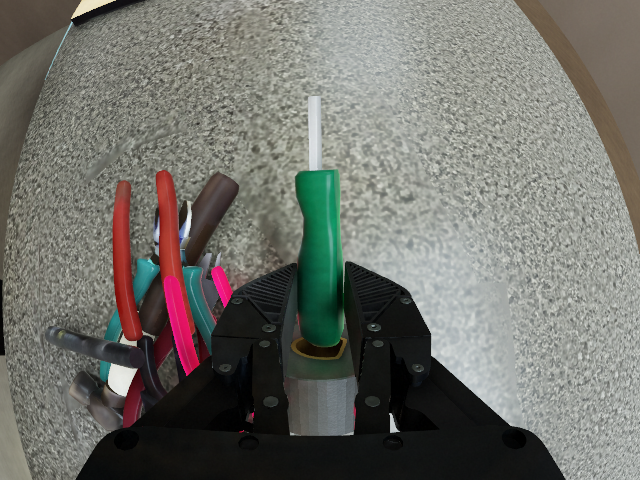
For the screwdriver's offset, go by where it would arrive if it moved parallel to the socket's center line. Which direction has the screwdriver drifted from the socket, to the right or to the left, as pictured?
It has drifted to the right.
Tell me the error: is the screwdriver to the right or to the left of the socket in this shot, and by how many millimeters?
To the right, 1.7 millimeters
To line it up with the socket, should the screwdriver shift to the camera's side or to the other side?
the other side
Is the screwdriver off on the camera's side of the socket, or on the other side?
the camera's side
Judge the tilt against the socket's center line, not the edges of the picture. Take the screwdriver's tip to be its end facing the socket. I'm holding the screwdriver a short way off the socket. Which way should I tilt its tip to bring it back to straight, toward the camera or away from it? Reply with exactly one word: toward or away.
toward
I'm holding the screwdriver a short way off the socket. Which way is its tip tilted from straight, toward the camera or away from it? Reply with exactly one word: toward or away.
away
